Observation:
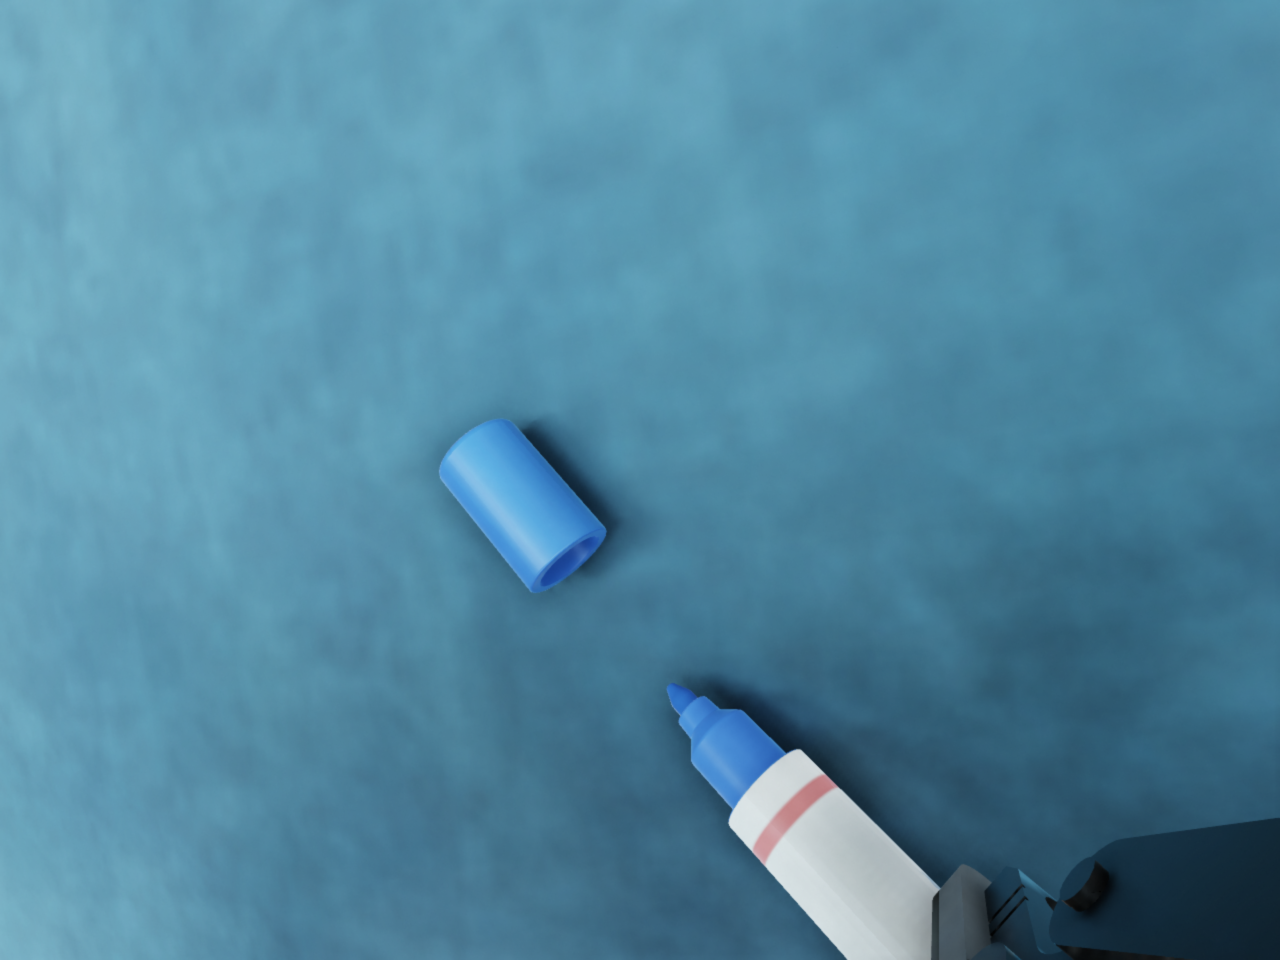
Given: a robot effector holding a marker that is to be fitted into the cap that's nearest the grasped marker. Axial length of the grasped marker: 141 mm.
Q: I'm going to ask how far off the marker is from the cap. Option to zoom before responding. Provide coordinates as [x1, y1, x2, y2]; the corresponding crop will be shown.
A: [480, 440, 850, 810]
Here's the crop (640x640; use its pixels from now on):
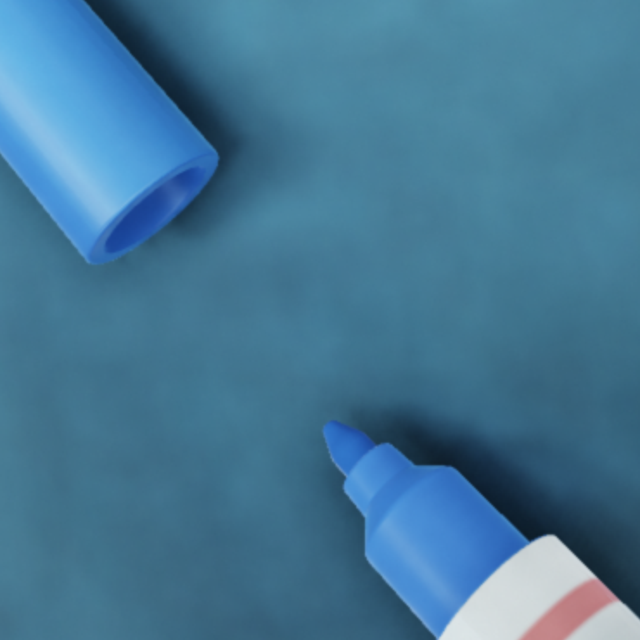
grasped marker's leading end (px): (327, 424)
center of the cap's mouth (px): (155, 210)
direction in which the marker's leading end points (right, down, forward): [-0.64, -0.56, 0.53]
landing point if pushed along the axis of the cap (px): (156, 220)

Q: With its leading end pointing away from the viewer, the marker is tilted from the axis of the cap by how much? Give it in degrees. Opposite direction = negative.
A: 18

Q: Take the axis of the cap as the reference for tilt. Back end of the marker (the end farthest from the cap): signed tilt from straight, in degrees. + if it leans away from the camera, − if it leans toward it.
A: -18°

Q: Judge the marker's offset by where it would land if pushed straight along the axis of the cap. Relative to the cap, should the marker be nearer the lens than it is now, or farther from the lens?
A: Nearer

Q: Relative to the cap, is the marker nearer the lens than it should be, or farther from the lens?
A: Farther
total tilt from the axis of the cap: 18°
